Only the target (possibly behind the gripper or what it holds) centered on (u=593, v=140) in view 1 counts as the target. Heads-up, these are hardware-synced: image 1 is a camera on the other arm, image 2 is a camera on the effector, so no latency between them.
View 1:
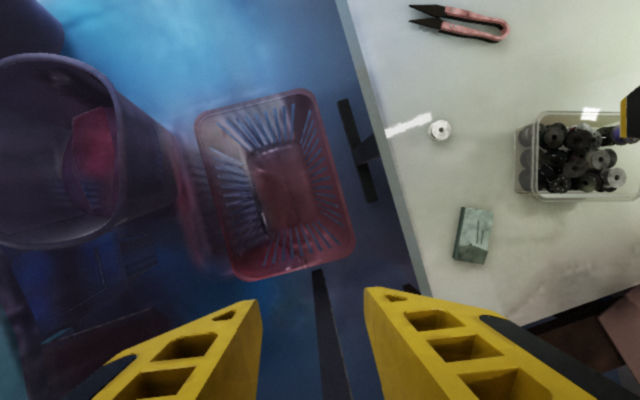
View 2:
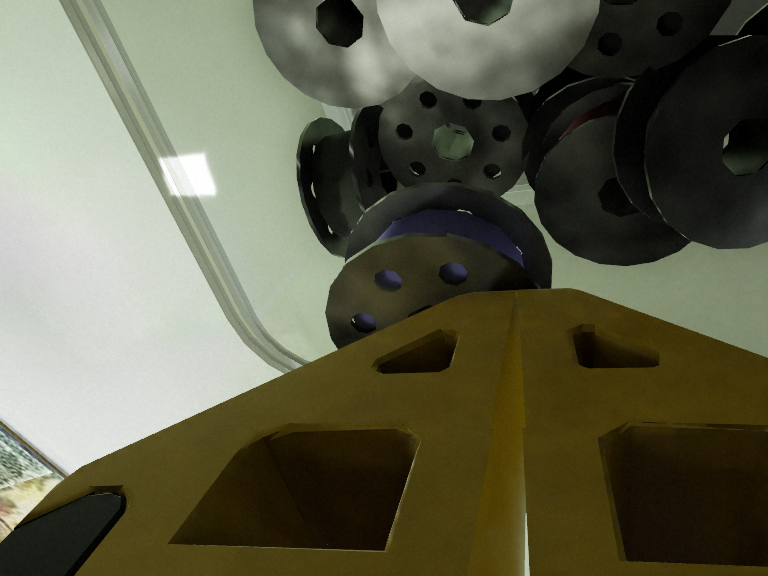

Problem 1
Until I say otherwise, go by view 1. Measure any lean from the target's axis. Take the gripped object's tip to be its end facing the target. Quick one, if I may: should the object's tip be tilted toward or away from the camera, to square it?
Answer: Toward
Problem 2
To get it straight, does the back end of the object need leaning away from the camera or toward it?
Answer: Away from the camera
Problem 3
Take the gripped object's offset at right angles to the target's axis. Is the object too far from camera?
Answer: No
